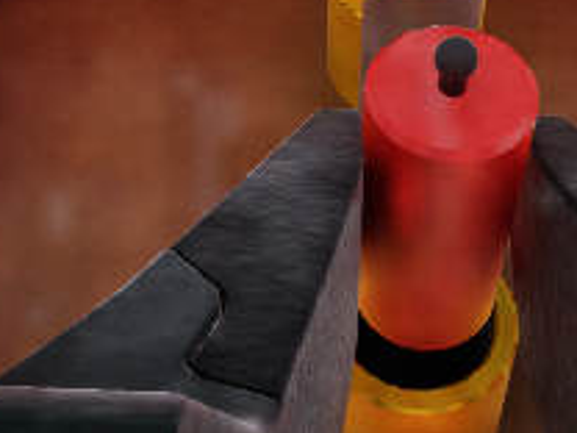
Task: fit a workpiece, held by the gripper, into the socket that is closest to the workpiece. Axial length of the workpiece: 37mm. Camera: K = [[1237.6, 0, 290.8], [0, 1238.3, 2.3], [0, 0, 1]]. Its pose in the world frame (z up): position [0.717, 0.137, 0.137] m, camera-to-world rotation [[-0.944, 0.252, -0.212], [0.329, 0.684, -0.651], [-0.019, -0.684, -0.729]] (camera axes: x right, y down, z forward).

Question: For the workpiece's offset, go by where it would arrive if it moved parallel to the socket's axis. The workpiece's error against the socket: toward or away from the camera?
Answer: Away
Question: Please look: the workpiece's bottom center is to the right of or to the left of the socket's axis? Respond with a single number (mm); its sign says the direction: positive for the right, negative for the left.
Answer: 0.3
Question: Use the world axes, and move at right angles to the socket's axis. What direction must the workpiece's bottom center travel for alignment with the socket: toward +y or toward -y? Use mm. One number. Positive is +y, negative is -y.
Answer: 2.1
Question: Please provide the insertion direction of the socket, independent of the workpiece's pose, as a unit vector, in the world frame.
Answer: [0.00, 0.00, -1.00]
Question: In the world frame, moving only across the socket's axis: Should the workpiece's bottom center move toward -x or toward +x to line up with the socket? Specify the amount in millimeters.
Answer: 1.6 mm +x
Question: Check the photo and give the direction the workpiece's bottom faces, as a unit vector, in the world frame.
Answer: [0.01, -0.01, -1.00]
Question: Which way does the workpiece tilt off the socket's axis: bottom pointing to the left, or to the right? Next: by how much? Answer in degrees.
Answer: 1° left
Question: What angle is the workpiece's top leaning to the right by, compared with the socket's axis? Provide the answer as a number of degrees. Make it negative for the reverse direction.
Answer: 1
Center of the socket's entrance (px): [416, 316]
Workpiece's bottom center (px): [423, 288]
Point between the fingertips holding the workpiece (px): [433, 170]
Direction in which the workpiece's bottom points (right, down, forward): [0.01, 0.68, 0.74]
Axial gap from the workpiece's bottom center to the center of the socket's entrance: 0.9 mm
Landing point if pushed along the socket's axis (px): [422, 293]
